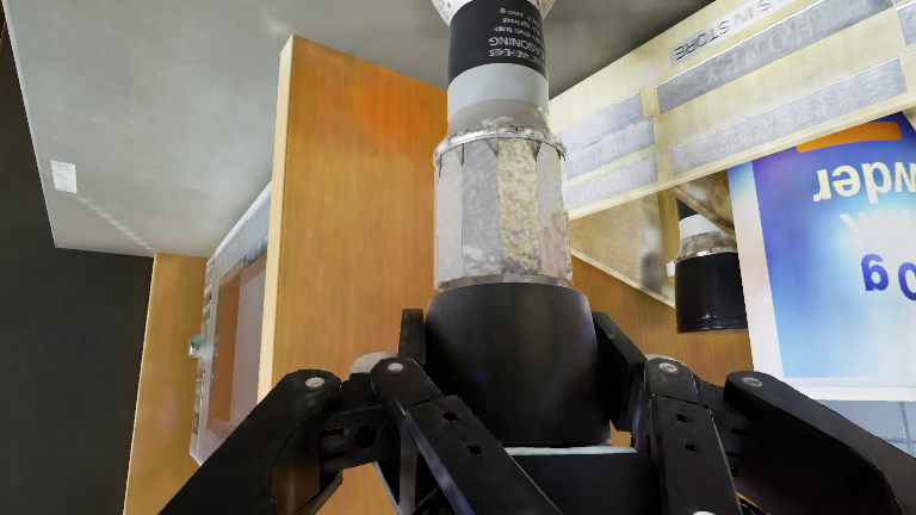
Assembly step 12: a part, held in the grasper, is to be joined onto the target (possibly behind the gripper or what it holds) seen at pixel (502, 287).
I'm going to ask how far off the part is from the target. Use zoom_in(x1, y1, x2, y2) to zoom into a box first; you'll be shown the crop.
zoom_in(350, 160, 640, 450)
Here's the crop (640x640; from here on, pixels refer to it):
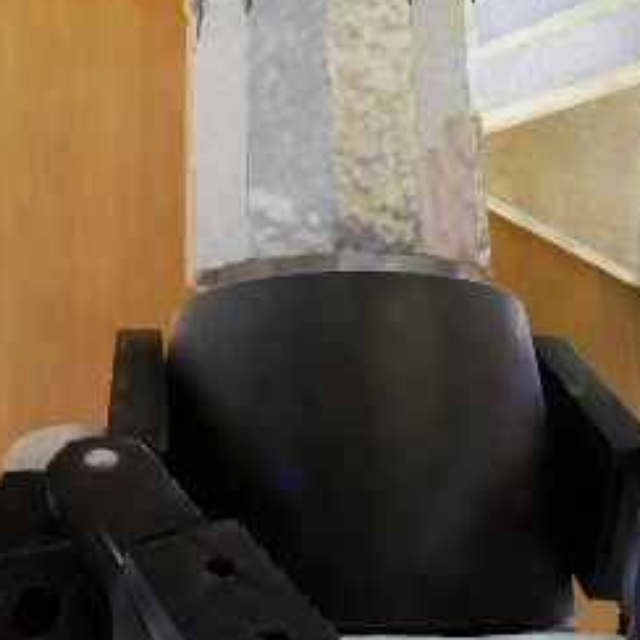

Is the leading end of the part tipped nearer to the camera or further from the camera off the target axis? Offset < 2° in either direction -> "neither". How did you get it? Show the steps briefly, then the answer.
If it were straight, the part would be seen about 82° from end-on
It's seen about 78° from end-on
Its tail end leans 82 - 78 = 4° nearer to the camera, so its leading end points further from the camera
=> Further

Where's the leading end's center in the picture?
[345, 311]

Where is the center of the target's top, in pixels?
[337, 281]

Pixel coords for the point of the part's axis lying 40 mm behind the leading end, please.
[355, 598]

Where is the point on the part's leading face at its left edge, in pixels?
[174, 316]

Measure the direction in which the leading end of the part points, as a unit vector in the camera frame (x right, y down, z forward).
[-0.01, -0.96, 0.29]

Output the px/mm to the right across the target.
6.1

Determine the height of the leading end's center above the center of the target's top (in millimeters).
7.6 mm

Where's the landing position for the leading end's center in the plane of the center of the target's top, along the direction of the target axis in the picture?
[343, 261]
